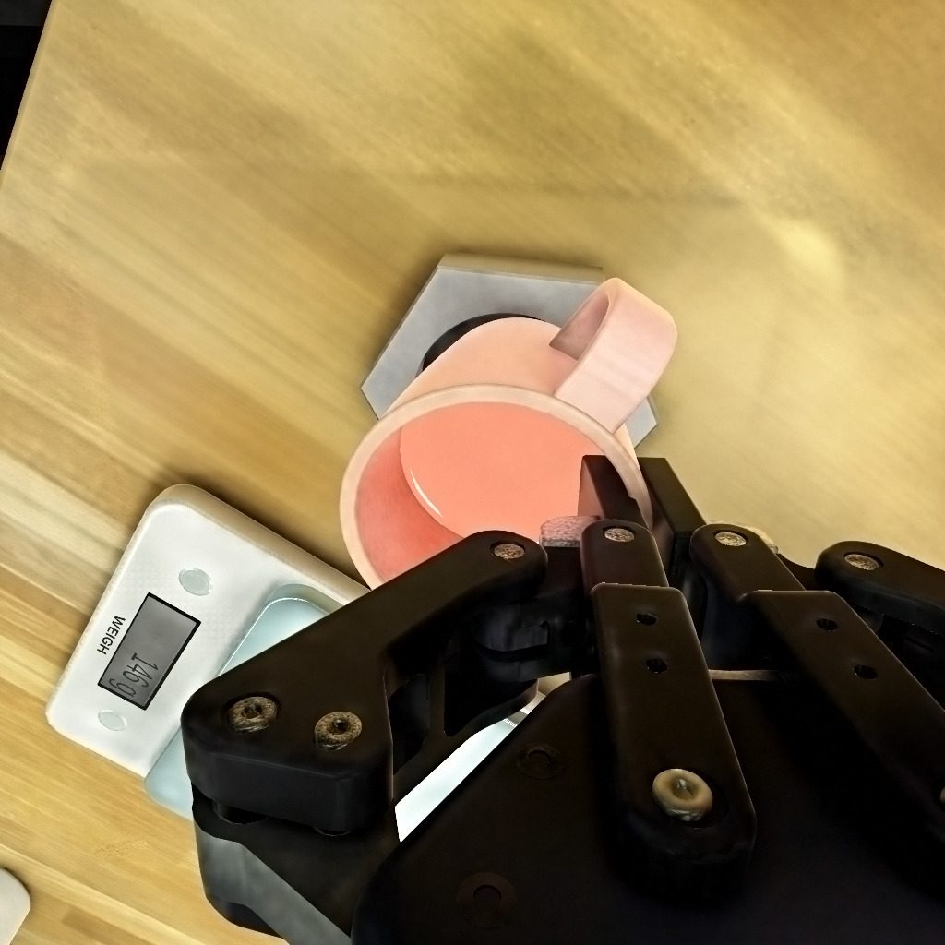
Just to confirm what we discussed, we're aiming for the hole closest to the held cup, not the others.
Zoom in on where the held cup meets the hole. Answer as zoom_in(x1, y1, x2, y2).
zoom_in(340, 210, 730, 600)
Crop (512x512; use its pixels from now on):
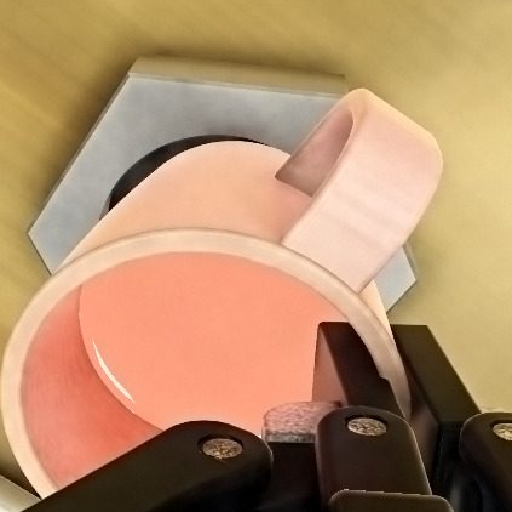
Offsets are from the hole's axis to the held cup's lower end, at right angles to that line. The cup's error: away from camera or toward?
Toward the camera.
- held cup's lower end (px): (235, 247)
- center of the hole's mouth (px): (218, 256)
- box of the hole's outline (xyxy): [96, 135, 344, 363]
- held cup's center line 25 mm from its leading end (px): (224, 300)
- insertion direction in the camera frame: [0.14, -0.49, 0.86]
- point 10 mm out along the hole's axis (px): (213, 276)
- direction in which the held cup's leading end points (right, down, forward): [0.14, -0.49, 0.86]
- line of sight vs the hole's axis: 25°
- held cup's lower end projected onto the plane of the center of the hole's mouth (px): (238, 234)
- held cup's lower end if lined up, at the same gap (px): (215, 269)
